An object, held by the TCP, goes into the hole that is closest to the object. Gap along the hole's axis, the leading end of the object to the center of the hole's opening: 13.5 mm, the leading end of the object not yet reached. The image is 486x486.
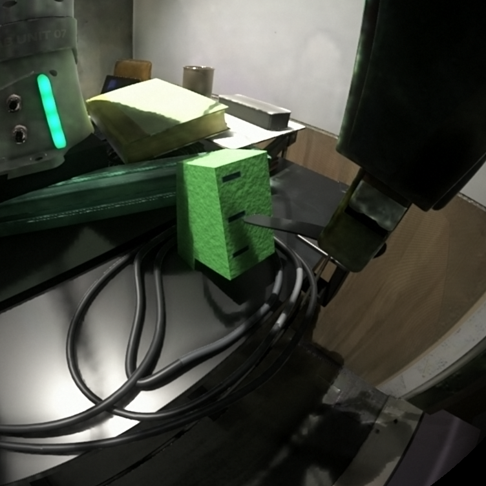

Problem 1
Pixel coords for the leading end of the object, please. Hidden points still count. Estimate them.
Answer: [248, 217]

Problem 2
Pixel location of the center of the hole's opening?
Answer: [236, 216]

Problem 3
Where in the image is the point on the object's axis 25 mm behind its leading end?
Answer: [280, 225]

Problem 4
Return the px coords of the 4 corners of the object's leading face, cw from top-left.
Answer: [241, 219], [255, 213], [255, 215], [241, 221]

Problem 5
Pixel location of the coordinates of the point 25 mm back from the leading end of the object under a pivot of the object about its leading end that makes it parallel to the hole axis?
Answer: [281, 227]

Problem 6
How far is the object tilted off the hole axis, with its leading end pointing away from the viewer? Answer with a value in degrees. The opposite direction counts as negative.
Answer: 2

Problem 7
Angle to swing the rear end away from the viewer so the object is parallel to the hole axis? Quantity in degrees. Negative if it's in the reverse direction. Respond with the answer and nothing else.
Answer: 2

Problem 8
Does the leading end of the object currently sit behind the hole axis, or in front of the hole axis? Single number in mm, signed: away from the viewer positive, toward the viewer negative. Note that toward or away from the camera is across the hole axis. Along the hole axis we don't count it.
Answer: -3.8

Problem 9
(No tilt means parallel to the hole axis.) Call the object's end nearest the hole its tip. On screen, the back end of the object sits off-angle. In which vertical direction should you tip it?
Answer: Down

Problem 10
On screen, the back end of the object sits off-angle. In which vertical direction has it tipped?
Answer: Up

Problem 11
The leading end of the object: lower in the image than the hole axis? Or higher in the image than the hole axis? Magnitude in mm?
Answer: Higher, 1.9 mm
